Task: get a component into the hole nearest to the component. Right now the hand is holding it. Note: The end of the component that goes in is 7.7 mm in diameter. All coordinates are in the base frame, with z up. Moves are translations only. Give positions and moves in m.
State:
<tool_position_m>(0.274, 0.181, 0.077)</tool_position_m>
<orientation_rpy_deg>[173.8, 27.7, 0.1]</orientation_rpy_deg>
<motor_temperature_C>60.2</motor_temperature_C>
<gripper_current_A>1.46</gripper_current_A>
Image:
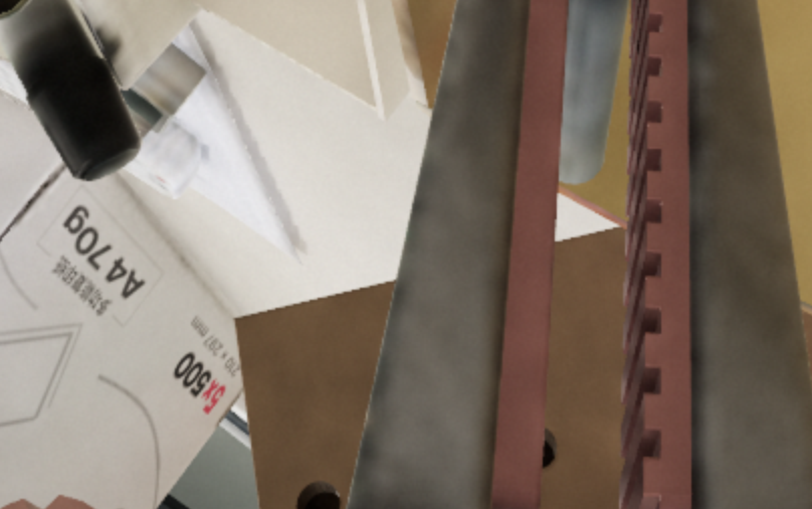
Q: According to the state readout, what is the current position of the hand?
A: (0.274, 0.181, 0.077)

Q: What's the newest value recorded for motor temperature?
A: 60.2 C
